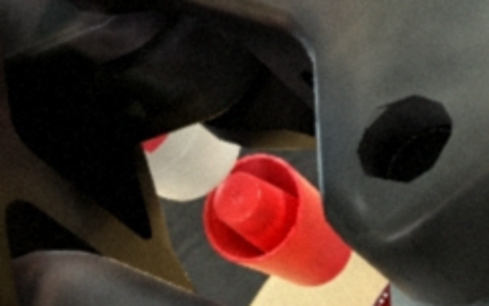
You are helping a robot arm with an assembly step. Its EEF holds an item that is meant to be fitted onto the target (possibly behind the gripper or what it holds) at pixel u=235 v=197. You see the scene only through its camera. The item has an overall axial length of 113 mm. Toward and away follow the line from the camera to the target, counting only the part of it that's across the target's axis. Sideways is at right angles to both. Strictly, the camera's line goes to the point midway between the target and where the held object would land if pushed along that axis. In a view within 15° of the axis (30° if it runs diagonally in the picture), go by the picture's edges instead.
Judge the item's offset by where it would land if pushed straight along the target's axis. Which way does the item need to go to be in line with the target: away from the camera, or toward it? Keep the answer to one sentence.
It needs to go toward the camera.

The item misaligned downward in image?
No

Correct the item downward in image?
Yes

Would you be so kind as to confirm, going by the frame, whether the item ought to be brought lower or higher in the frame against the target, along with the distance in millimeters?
Lower, 3.0 mm
